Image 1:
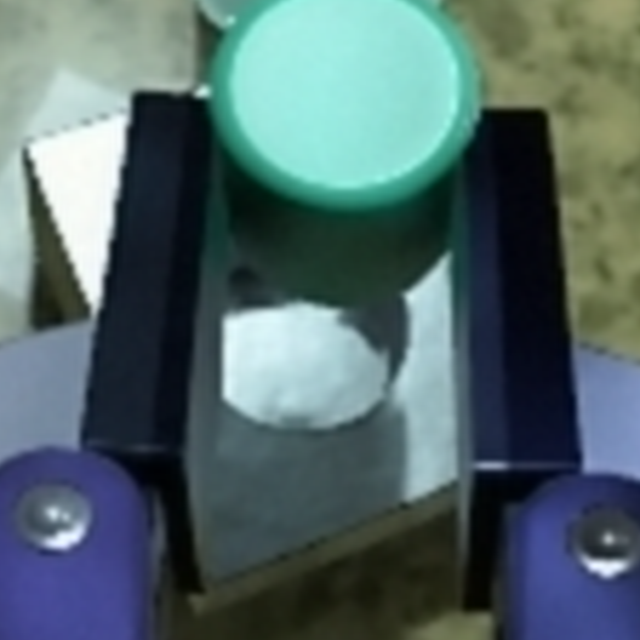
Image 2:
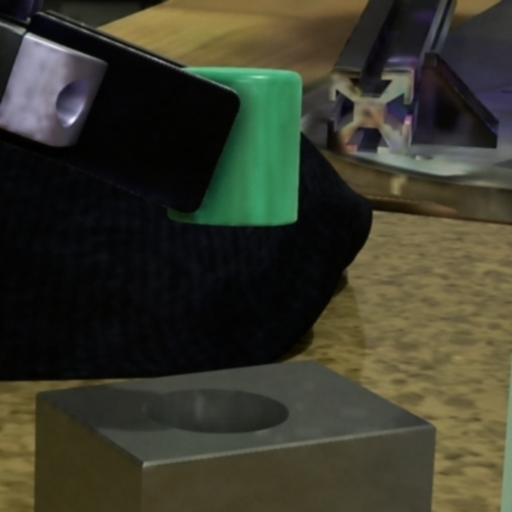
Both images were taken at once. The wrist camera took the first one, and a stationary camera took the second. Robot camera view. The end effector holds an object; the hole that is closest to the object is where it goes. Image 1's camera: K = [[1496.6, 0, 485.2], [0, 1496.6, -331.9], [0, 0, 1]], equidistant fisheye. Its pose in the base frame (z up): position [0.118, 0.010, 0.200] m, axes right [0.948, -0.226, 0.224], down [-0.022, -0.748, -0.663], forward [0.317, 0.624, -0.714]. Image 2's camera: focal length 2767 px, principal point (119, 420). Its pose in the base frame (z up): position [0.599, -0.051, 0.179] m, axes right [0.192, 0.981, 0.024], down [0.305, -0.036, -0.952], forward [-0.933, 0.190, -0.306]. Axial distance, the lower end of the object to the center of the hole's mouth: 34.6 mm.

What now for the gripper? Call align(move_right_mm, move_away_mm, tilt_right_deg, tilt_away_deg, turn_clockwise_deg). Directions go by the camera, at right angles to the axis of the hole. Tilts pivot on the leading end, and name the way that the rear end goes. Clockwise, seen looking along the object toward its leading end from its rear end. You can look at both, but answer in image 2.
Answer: align(-1.6, 0.0, 0, -8, 0)
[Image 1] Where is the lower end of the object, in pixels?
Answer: (342, 201)
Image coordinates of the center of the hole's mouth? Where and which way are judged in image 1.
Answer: (299, 321)
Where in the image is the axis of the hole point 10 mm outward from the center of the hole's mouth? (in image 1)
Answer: (309, 295)
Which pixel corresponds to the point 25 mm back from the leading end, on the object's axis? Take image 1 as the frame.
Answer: (343, 85)
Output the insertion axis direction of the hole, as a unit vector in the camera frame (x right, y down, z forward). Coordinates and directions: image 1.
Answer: [-0.22, 0.66, 0.71]
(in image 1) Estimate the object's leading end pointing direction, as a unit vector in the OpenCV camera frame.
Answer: [-0.08, 0.68, 0.73]
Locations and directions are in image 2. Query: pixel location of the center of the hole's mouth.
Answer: (215, 410)
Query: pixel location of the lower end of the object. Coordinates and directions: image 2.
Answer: (232, 219)
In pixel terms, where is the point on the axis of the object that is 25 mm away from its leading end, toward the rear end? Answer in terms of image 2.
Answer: (237, 73)
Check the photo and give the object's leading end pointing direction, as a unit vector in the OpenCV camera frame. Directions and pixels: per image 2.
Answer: [-0.03, 0.99, 0.17]
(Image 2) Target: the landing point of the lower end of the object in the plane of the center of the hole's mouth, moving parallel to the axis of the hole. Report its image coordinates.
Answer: (224, 410)
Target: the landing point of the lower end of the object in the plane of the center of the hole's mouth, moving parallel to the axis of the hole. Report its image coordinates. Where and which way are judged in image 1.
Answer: (299, 308)
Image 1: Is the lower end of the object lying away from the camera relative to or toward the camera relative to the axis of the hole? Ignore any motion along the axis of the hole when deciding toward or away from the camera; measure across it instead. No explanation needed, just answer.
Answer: Away
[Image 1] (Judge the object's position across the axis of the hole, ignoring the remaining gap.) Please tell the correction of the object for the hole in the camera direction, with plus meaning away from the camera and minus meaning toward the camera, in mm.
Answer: -2 mm
